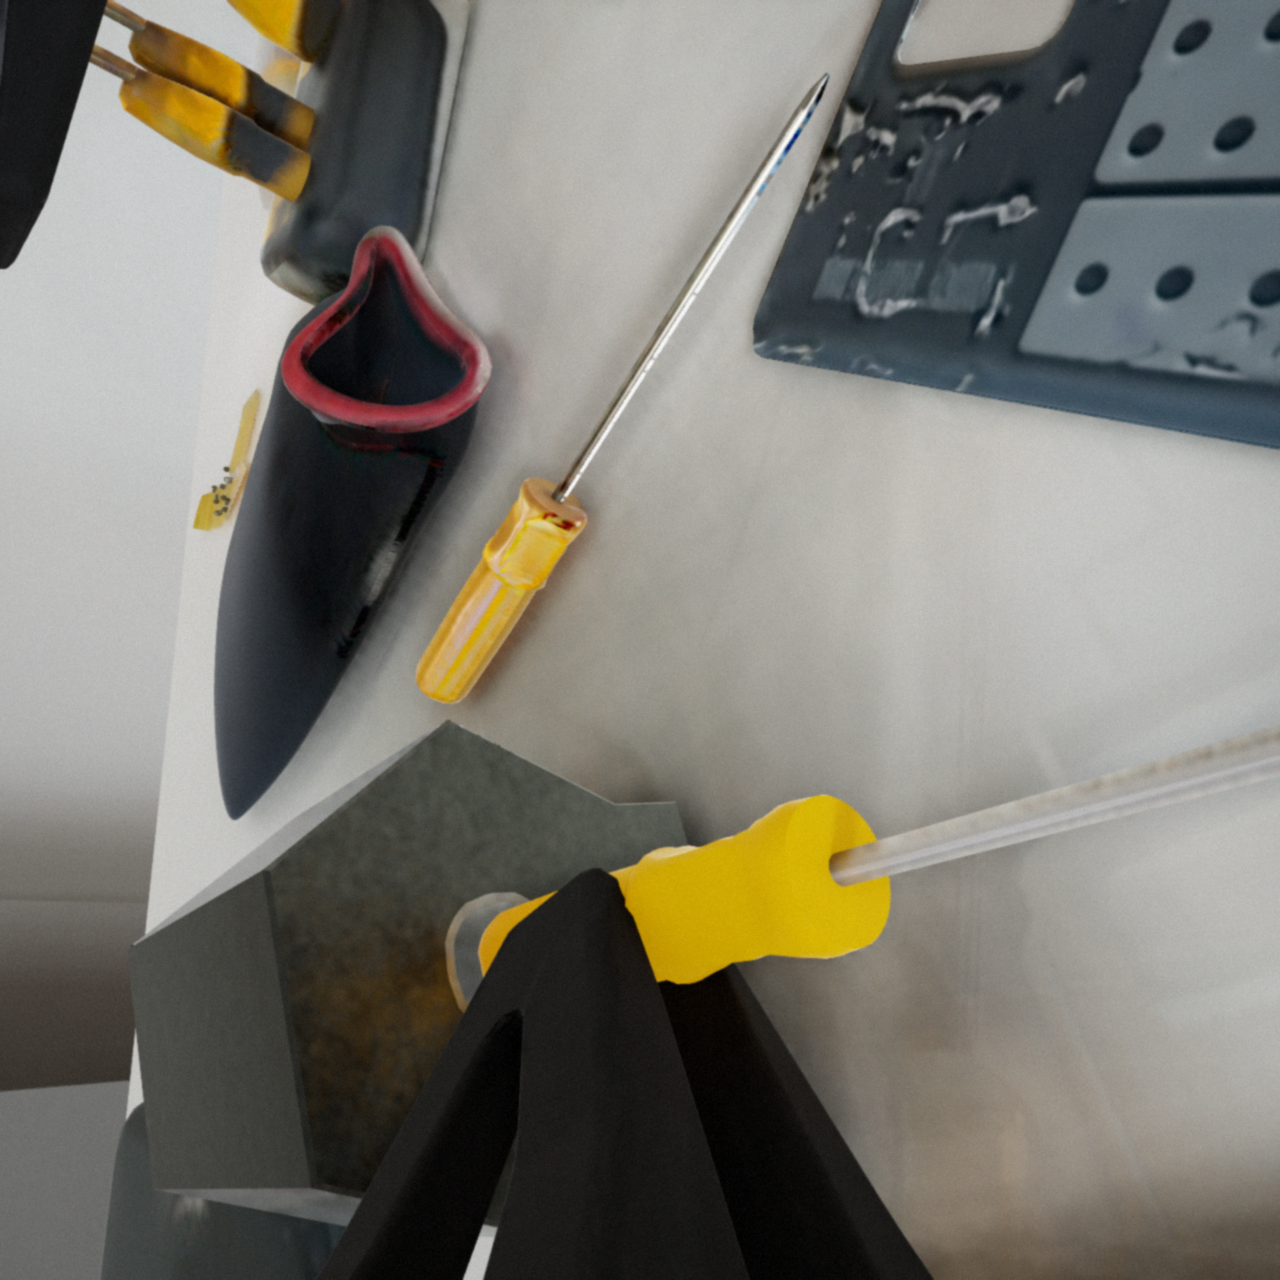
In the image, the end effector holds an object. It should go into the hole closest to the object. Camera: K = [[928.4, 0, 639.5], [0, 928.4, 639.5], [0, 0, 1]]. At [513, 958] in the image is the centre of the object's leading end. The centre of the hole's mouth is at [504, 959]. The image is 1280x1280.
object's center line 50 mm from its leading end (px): [829, 872]
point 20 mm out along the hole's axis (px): [609, 928]
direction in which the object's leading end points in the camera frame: [-0.60, 0.38, 0.70]
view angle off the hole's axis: 34°
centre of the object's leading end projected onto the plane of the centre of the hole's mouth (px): [504, 961]
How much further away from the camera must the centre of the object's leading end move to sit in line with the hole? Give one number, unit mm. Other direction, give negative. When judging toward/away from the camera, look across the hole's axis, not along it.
0.0
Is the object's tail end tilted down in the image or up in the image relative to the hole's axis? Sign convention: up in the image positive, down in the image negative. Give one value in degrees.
0
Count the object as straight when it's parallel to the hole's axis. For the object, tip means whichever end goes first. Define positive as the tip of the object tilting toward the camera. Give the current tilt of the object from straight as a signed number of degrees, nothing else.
-4
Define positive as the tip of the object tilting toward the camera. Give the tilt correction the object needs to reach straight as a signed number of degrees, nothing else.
4
